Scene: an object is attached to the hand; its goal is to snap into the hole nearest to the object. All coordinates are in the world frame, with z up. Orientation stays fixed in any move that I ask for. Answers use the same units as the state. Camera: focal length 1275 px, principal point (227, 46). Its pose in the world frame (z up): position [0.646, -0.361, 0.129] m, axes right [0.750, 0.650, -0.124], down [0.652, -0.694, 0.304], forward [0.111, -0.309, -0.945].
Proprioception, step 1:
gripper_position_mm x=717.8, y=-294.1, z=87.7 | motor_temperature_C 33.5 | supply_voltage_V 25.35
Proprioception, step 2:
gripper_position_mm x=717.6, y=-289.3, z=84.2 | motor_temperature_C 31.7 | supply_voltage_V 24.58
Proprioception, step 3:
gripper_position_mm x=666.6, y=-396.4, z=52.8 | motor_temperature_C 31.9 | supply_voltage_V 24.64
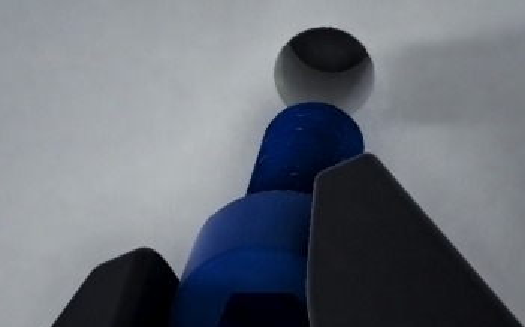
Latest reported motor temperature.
31.9 C
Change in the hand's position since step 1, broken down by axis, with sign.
x=-51.2, y=-102.3, z=-34.9
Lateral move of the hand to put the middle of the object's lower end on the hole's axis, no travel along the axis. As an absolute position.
x=665.6, y=-395.1, z=52.8
